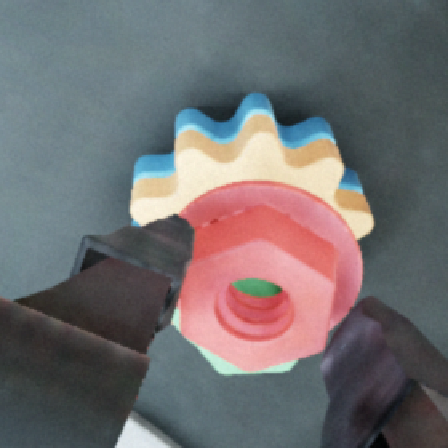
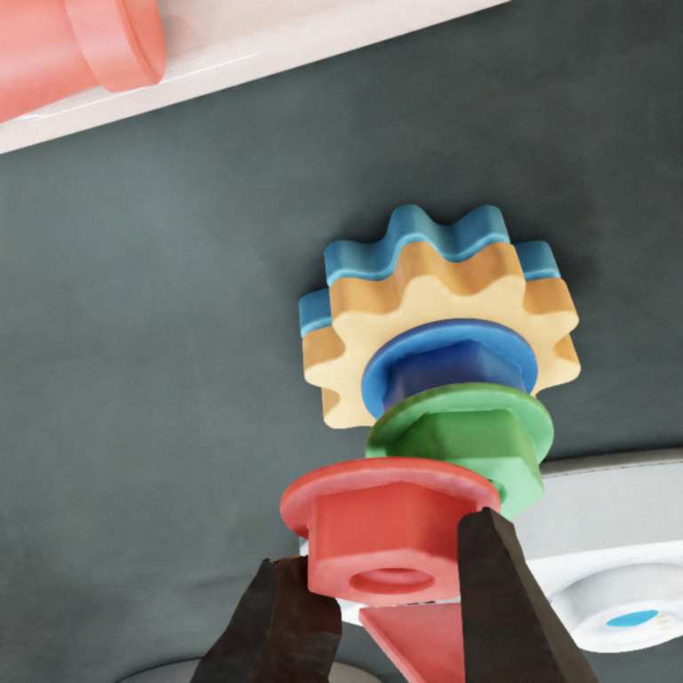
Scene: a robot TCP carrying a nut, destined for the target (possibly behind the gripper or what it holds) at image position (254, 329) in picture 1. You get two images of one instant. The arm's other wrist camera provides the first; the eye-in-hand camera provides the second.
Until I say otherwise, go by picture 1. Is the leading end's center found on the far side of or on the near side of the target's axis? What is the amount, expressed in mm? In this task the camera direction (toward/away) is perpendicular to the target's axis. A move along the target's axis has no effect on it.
Near side, 18.4 mm
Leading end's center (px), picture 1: (260, 266)
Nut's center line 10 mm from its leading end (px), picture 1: (255, 301)
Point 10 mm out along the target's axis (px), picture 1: (258, 363)
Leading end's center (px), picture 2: (389, 502)
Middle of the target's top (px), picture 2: (470, 499)
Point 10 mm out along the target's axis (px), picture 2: (481, 552)
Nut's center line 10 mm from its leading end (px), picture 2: (391, 565)
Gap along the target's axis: 5.7 mm
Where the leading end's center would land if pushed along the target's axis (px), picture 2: (385, 472)
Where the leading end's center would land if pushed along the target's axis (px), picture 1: (257, 248)
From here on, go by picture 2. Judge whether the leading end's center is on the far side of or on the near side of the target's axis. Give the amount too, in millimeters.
Near side, 13.0 mm
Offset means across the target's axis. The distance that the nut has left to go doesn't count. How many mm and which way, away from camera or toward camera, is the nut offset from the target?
13.0 mm toward the camera.
